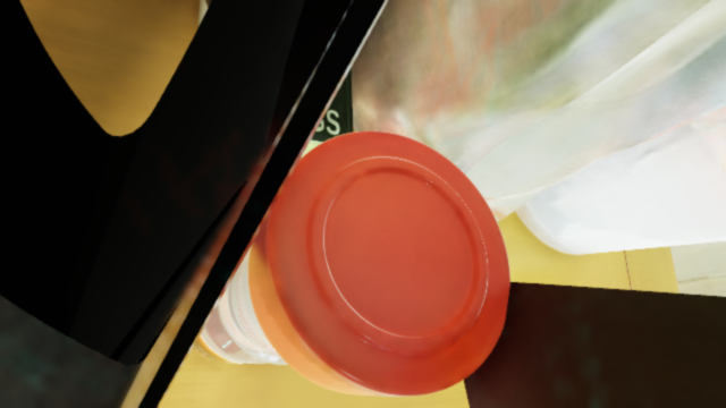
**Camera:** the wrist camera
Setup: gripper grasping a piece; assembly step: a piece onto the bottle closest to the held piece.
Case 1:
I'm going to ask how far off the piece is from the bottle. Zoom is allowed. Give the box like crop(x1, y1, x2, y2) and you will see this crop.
crop(130, 8, 530, 408)
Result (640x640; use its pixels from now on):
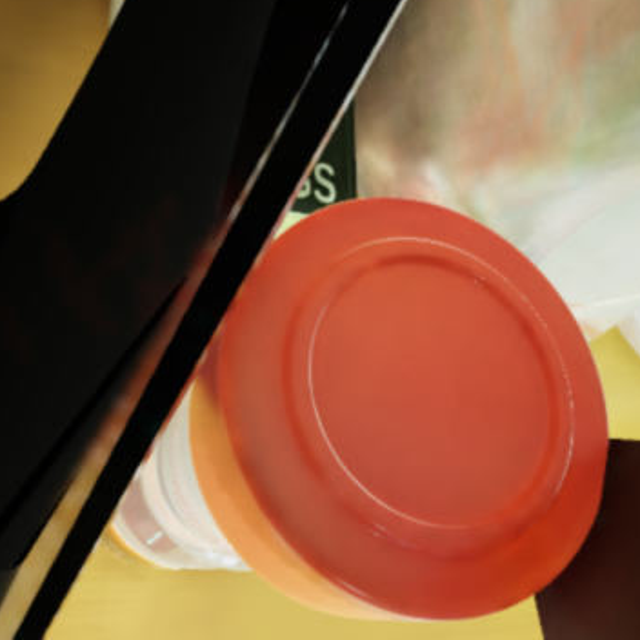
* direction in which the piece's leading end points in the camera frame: [-0.42, 0.37, 0.83]
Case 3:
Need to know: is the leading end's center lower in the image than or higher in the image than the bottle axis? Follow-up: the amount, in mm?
0.8 mm lower
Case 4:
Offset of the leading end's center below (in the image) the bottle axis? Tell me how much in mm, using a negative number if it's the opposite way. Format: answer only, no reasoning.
0.8
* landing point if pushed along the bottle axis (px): [248, 460]
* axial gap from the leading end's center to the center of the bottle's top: 50.0 mm
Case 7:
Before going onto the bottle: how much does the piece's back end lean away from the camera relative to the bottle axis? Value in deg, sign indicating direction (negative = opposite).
-1
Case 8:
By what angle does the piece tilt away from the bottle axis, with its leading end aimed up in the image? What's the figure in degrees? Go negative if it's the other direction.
-7
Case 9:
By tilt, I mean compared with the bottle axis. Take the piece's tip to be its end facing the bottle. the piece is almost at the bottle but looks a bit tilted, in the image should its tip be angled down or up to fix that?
its tip should be angled up.
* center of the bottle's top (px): [290, 444]
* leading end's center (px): [367, 427]
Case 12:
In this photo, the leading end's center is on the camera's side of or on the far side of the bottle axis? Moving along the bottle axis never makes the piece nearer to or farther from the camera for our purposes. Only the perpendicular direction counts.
camera's side
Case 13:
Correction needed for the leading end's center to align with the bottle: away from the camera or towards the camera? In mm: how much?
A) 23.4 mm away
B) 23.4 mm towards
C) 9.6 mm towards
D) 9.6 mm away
D
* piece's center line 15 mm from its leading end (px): [416, 398]
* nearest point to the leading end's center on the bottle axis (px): [419, 406]
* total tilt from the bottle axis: 7°
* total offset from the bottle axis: 9.6 mm
